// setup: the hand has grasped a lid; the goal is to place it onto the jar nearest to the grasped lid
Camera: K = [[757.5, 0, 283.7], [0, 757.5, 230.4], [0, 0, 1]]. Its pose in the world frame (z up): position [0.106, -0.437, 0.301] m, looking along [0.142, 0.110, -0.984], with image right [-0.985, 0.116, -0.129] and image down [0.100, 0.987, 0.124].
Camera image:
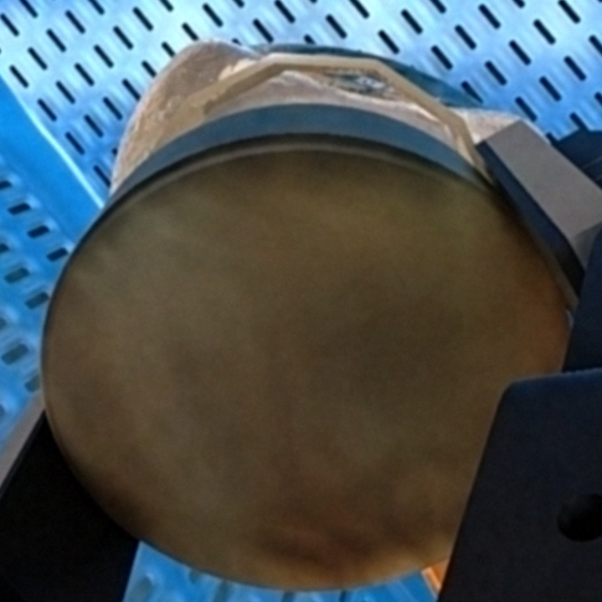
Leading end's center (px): x=304, y=326
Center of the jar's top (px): x=308, y=246
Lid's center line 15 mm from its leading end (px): x=304, y=386
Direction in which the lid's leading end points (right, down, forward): [0.03, -0.38, 0.93]
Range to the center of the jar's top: 11.6 cm
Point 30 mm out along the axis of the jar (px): x=283, y=285
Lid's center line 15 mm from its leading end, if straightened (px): x=292, y=357
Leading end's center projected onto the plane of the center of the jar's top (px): x=310, y=312

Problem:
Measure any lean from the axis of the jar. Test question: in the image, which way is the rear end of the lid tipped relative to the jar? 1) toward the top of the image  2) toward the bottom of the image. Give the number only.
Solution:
2

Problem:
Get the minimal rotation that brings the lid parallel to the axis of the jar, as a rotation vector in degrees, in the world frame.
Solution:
[16, 4, 0]

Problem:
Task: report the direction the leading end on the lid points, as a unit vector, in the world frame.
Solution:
[0.07, -0.27, -0.96]

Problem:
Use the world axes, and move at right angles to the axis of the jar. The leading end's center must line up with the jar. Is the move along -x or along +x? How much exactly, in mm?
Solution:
-x, 1 mm

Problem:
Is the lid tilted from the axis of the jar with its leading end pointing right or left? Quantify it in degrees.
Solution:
Left, 6 deg

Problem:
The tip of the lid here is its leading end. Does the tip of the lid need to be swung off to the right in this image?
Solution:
Yes.

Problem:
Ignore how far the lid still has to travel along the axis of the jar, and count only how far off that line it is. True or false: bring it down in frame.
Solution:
False

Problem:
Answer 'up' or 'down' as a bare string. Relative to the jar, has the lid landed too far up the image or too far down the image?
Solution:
down
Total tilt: 16 deg
